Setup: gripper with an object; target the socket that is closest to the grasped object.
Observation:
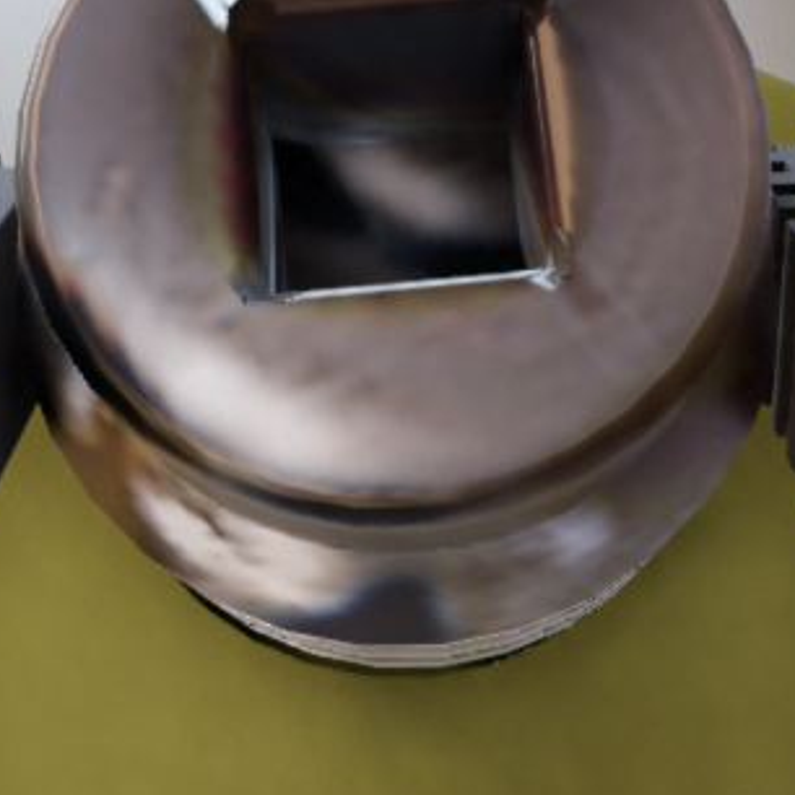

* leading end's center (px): x=411, y=352
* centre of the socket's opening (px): x=404, y=370
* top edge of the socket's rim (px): x=407, y=85
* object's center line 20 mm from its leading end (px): x=404, y=262
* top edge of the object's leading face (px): x=414, y=62

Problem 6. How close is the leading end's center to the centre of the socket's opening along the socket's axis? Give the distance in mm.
Hard to tell when looking along the axis: about 2 to 14 mm. A side view would settle it.
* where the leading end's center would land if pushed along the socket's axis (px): x=405, y=381
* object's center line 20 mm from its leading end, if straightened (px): x=425, y=271

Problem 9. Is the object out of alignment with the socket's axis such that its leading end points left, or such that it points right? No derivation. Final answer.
right

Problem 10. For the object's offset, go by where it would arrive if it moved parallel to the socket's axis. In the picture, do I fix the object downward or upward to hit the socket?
Fix it upward in the picture.

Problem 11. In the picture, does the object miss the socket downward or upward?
It misses downward in the picture.

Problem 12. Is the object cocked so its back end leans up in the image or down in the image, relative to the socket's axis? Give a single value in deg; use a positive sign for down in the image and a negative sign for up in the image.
-1
